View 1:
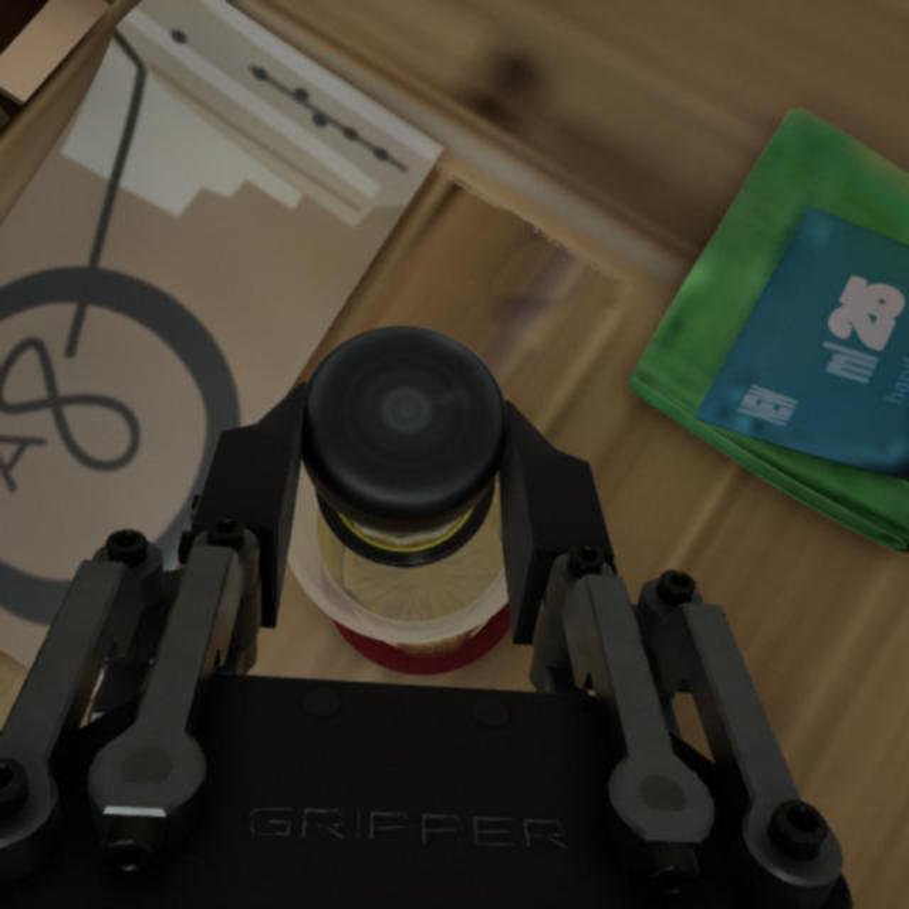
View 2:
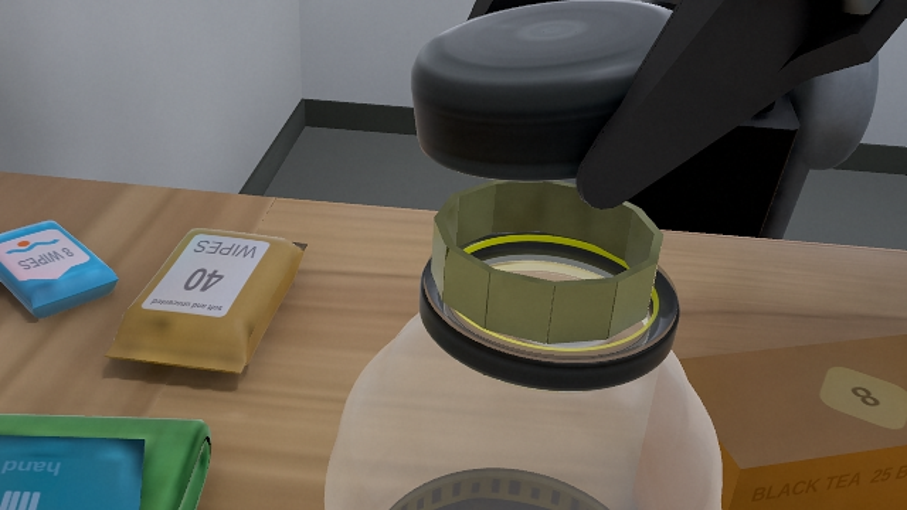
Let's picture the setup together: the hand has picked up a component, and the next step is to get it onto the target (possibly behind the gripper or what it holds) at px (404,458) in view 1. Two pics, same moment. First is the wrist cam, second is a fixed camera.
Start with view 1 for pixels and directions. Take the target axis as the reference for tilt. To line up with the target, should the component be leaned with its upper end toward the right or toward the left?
Its upper end should be leaned toward the left.

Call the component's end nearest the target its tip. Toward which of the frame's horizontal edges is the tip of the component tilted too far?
Toward the bottom edge

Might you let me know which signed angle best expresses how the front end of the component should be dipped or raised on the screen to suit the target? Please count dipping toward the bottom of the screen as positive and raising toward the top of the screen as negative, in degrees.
-9°
